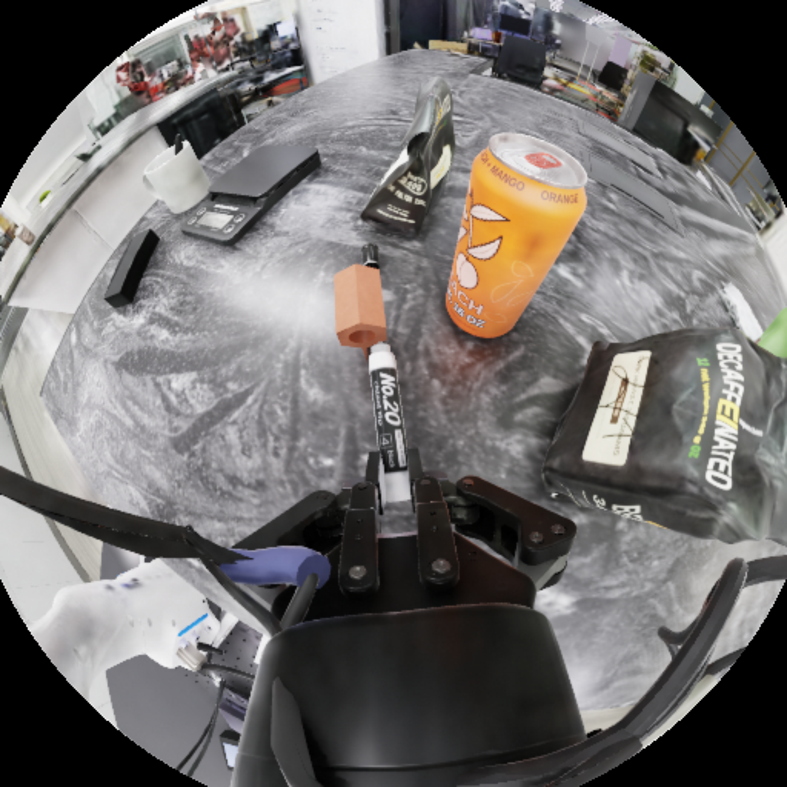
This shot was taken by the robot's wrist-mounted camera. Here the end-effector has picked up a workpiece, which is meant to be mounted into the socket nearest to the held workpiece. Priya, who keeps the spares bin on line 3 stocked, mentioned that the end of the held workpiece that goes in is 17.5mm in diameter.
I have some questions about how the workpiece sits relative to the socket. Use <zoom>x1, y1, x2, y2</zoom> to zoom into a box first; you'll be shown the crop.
<zoom>270, 280, 430, 440</zoom>
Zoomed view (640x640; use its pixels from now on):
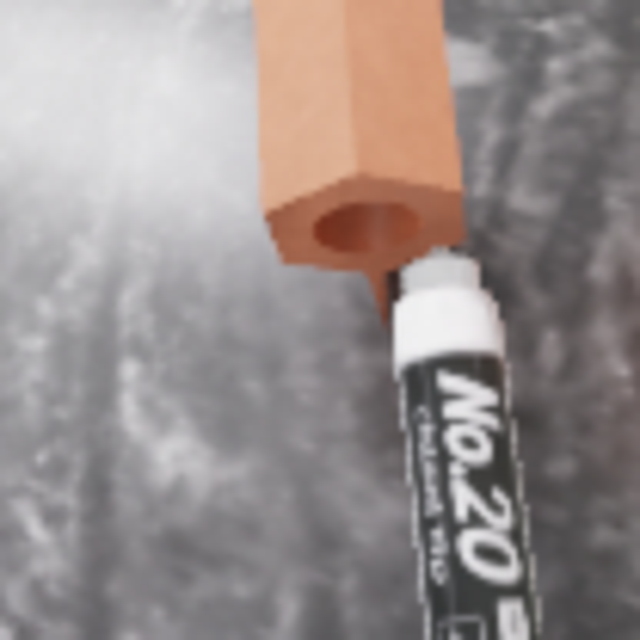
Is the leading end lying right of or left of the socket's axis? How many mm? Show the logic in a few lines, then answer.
Leading end at [437, 247], socket at [367, 228]
Gap along the axis ≈ 5.4 mm
Pushed straight in, it lands at [434, 218]
Its miss has a component of 67.8 px right
Scale that way ≈ 5.94 px/mm
Offset = 67.8 / 5.94 = 11.4 mm
So: 11.4 mm right
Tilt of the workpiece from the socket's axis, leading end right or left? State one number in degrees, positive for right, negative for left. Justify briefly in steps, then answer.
Leading end at [437, 247]
50 mm back along its center line: [473, 544]
If it were straight, that would be at [470, 540]
The difference has a component of 3.3 px right
At about 6.49 px/mm, that's 3.3 / 6.49 = 0.5 mm
Its back end leans asin(0.5 / 50) = 1° that way, so its leading end points left
So: -1
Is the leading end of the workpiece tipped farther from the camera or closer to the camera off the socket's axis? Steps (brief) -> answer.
If it were straight, the workpiece would be seen about 63° from end-on
It's seen about 67° from end-on
Its back end leans 67 - 63 = 4° farther from the camera, so its leading end points closer to the camera
So: closer
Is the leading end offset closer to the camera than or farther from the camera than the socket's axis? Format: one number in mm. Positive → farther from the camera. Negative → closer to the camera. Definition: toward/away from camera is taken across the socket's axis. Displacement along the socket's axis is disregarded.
-1.0
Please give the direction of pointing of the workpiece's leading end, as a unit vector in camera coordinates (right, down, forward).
[-0.12, -0.97, 0.22]
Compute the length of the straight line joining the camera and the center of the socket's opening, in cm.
20.4 cm
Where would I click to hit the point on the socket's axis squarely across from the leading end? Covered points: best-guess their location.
[369, 256]
